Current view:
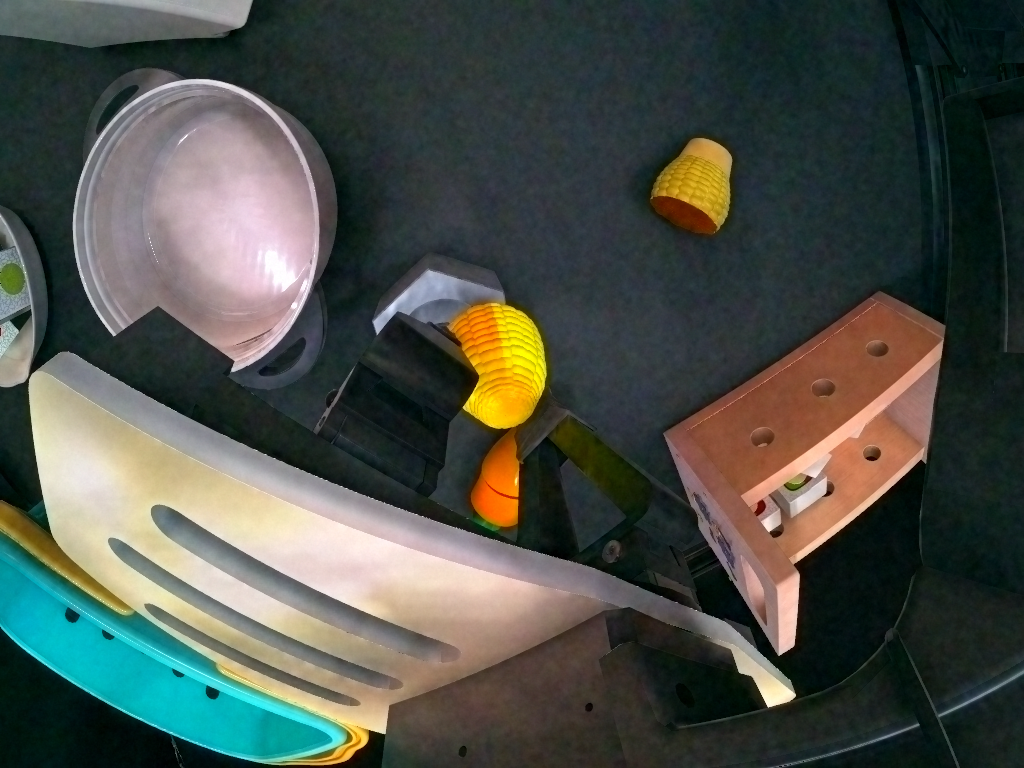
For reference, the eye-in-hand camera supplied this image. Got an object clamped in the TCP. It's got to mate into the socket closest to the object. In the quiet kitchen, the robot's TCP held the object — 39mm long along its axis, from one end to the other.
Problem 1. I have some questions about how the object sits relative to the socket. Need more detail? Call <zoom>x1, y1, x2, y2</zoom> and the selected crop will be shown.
<zoom>360, 200, 650, 490</zoom>
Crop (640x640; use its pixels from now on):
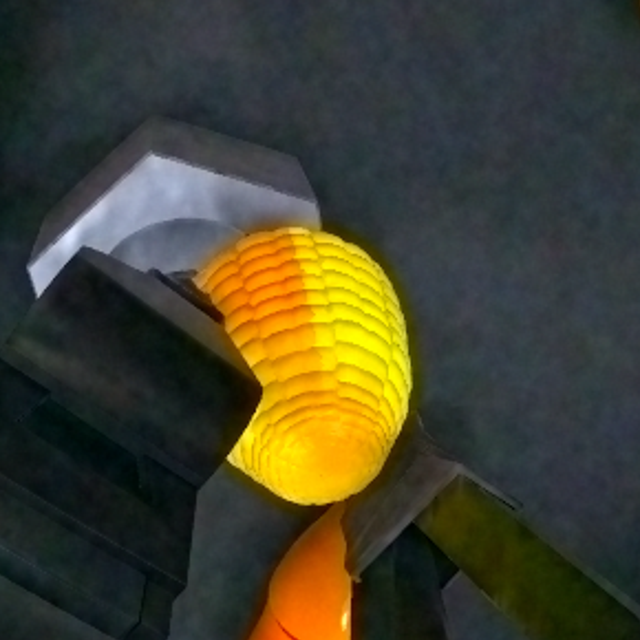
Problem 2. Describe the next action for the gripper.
Tilt the object's tail end 11 degrees to the near side, pivoting on its leading end. Shift the object 1.75 cm left and 0.54 cm to the far side. Then slide it straight in.
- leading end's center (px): (287, 316)
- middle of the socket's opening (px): (189, 311)
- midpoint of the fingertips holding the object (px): (294, 370)
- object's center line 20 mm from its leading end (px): (305, 388)
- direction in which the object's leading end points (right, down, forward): [-0.18, -0.63, 0.75]
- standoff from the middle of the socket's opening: 2.14 cm
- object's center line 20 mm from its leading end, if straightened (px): (302, 368)
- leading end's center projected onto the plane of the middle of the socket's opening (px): (275, 271)
